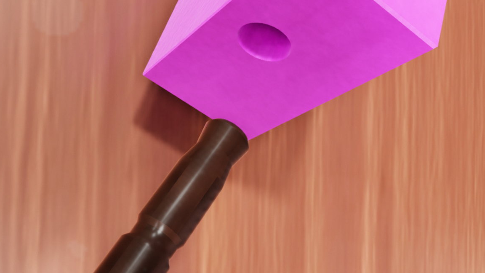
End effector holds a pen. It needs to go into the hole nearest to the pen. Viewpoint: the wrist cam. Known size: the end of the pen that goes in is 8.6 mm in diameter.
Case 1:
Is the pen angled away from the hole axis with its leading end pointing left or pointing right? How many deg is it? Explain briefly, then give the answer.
Leading end at [230, 132]
20 mm back along its center line: [160, 231]
If it were straight, that would be at [188, 244]
The difference has a component of 30.8 px left
At about 6.8 px/mm, that's 30.8 / 6.8 = 4.5 mm
Its tail end leans asin(4.5 / 20) = 13° that way, so its leading end points right
=> 13 degrees right
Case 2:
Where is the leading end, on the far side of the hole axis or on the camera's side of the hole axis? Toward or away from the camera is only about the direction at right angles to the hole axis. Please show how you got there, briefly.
Leading end at [230, 132], hole at [264, 42]
Gap along the axis ≈ 21.0 mm
Pushed straight in, it lands at [266, 36]
Its miss has a component of 6.2 px towards the camera
Scale that way ≈ 3.47 px/mm
Offset = 6.2 / 3.47 = 1.8 mm
=> Camera's side
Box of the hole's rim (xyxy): [237, 22, 291, 61]
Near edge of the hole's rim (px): [270, 25]
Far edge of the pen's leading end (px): [226, 143]
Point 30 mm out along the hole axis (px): [210, 184]
